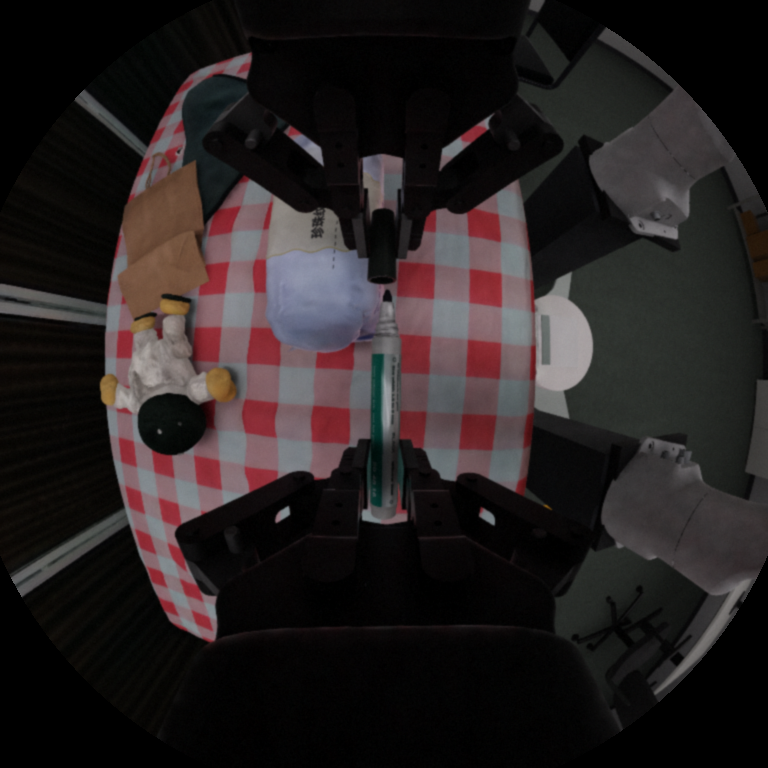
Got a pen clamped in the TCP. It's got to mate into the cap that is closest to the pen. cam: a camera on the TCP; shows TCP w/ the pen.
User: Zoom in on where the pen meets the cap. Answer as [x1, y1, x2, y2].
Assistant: [330, 240, 430, 340]
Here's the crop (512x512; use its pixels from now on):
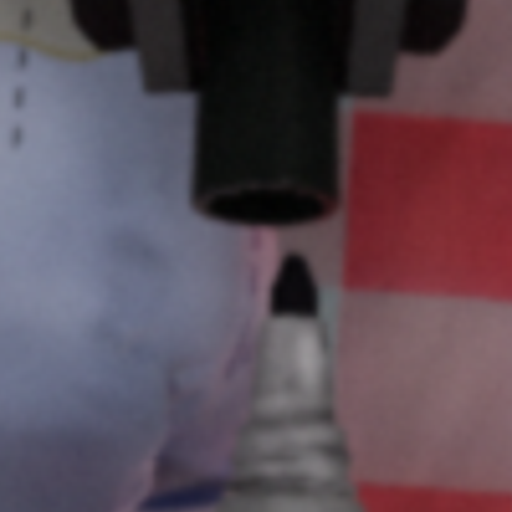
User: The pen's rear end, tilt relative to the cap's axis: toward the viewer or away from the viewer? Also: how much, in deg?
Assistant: 1 degree toward
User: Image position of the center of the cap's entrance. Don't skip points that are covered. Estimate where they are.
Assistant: [265, 206]
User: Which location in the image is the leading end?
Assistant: [294, 254]
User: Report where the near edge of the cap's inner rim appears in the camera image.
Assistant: [265, 189]
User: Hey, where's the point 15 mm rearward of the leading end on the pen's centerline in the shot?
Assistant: [292, 391]
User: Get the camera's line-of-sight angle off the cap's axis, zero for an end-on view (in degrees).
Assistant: 73
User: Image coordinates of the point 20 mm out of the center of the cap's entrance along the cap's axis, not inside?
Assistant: [263, 385]
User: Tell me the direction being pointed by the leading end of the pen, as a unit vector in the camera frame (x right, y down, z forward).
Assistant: [0.02, -1.00, -0.05]
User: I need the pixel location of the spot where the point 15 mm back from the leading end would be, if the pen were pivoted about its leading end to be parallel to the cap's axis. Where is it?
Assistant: [292, 392]
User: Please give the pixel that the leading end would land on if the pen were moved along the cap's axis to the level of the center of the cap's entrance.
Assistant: [295, 199]
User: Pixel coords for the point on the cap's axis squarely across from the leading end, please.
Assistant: [265, 260]
